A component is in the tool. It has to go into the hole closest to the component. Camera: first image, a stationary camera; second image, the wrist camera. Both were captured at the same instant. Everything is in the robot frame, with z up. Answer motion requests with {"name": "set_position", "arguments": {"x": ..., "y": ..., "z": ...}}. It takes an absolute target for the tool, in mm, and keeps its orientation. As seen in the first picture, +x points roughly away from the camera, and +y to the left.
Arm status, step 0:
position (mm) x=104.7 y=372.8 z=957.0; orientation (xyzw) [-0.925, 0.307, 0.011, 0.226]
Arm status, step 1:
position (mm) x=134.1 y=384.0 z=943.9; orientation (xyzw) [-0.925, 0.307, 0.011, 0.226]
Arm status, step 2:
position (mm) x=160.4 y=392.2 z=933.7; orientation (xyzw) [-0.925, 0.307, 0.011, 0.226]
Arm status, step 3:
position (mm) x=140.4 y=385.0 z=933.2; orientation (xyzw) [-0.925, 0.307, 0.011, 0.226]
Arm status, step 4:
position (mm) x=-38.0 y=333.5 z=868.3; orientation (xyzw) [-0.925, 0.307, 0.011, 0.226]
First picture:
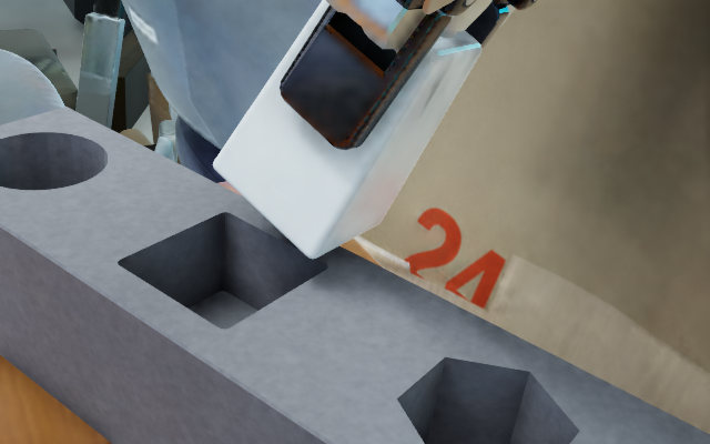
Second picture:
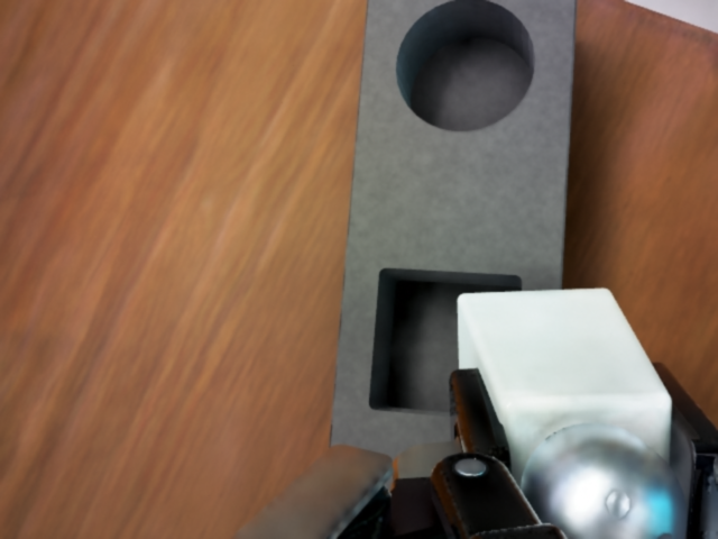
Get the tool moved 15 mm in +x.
{"name": "set_position", "arguments": {"x": -23.0, "y": 333.5, "z": 868.3}}
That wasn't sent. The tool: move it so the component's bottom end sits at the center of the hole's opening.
{"name": "set_position", "arguments": {"x": -52.8, "y": 350.9, "z": 856.3}}
